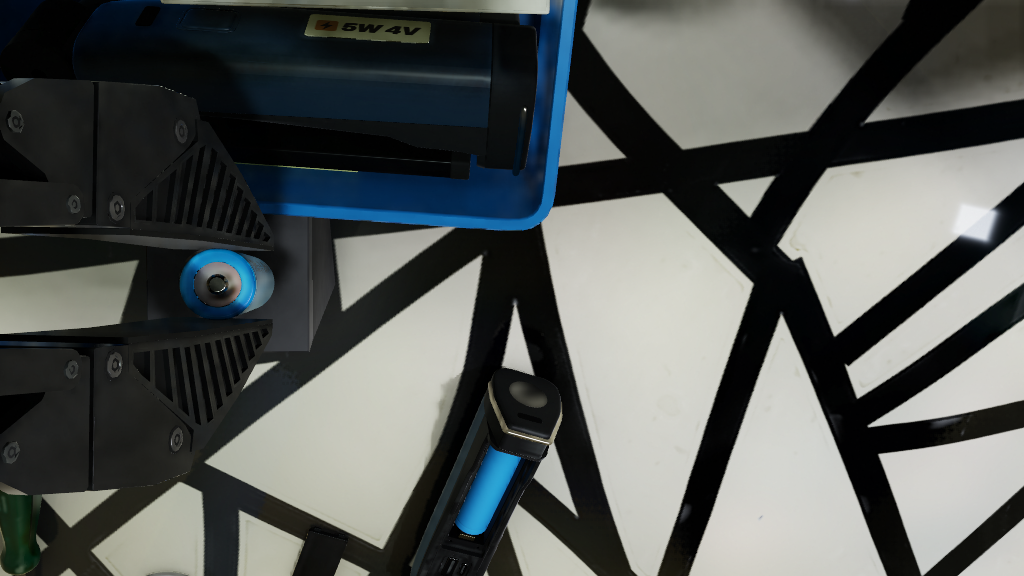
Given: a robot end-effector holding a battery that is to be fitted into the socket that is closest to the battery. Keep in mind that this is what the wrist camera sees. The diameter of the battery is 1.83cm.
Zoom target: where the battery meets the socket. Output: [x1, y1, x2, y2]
[80, 110, 350, 380]
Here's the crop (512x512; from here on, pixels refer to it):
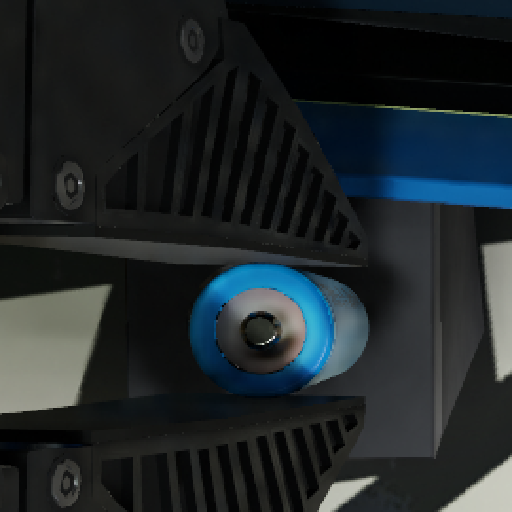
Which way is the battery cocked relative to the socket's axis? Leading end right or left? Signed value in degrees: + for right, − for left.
-1.0
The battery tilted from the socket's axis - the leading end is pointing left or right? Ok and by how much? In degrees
1.0° left
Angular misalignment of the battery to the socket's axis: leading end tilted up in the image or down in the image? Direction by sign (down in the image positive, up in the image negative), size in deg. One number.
3.8
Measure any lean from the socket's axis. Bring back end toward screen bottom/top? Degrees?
Toward screen bottom, 3.8°
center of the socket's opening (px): (255, 324)
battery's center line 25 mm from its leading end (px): (298, 328)
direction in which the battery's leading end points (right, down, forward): [-0.23, -0.01, 0.97]
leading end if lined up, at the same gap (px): (243, 330)
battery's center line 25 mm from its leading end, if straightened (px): (295, 339)
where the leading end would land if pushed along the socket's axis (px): (323, 322)
